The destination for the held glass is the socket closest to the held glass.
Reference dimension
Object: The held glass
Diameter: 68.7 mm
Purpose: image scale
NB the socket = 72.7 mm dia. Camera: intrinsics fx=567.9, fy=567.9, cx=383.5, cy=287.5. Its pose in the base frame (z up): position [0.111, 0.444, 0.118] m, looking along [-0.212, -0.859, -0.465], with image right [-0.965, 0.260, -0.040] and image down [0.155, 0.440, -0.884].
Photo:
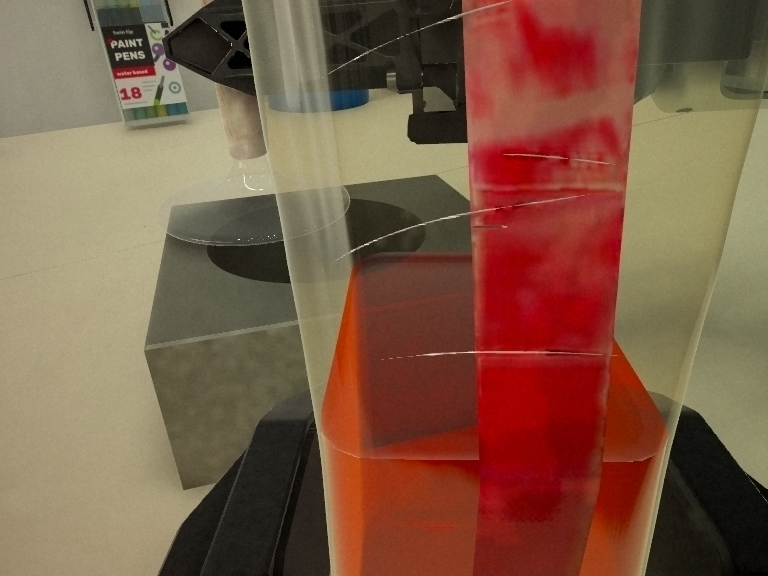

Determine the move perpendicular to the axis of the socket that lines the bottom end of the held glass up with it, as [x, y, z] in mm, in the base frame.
[-18.3, 25.7, 0.0]
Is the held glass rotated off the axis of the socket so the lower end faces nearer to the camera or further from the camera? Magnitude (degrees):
further, 2°
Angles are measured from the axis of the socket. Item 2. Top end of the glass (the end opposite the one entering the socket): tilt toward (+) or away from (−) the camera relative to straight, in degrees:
2°
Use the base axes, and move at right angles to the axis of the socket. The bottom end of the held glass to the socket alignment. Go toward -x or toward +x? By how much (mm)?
-x, 18 mm
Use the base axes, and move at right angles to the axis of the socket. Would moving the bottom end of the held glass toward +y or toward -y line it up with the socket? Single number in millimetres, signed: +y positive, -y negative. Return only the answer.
26
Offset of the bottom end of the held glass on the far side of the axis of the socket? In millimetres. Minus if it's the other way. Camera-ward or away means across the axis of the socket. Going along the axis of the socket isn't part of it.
24
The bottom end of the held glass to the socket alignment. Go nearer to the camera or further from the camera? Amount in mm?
nearer, 24 mm
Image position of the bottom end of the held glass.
(256, 206)
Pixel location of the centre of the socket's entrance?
(318, 233)
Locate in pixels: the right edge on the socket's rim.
(422, 222)
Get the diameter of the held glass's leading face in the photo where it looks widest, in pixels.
192 px
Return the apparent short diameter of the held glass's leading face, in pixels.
68 px
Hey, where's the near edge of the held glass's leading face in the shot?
(256, 245)
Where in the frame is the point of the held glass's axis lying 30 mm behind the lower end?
(244, 123)
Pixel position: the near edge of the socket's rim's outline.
(330, 281)
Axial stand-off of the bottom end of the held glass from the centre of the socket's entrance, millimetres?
3 mm
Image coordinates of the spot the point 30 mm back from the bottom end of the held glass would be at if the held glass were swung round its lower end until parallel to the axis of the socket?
(243, 122)
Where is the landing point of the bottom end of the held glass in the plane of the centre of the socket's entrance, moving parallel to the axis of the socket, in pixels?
(257, 215)
